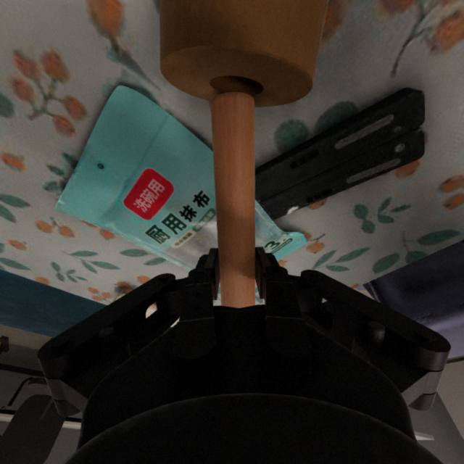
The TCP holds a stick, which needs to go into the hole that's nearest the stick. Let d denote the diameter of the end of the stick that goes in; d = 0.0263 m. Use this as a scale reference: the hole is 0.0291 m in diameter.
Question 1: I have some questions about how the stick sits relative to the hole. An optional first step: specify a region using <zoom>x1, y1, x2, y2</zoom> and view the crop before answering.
<zoom>90, 20, 320, 250</zoom>
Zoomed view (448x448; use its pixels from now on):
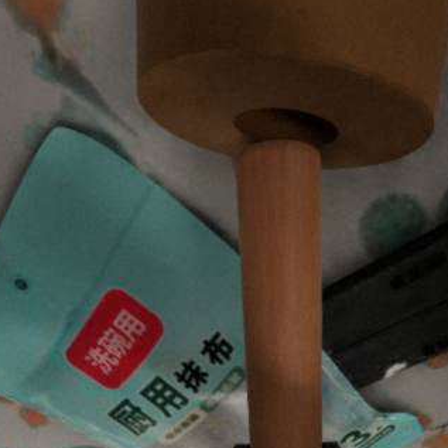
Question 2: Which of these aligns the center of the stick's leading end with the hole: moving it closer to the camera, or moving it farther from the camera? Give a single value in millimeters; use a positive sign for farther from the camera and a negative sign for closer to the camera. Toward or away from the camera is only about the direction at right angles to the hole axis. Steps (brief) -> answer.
Leading end at (277, 151), hole at (286, 129)
Gap along the axis ≈ 2.9 mm
Pushed straight in, it lands at (278, 140)
Its miss has a component of 11.7 px farther from the camera
Scale that way ≈ 1.17 px/mm
Offset = 11.7 / 1.17 = 10.0 mm
Final answer: -10.0
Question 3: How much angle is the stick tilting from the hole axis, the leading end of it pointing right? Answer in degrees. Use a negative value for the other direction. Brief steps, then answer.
Leading end at (277, 151)
50 mm back along its center line: (282, 320)
If it were straight, that would be at (263, 319)
The difference has a component of 19.3 px right
At about 2.94 px/mm, that's 19.3 / 2.94 = 6.6 mm
Its tail end leans asin(6.6 / 50) = 8° that way, so its leading end points left
Final answer: -8
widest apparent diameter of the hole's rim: 106 px
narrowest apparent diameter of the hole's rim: 37 px
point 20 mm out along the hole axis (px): (278, 209)
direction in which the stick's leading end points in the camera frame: [-0.03, -0.95, -0.30]
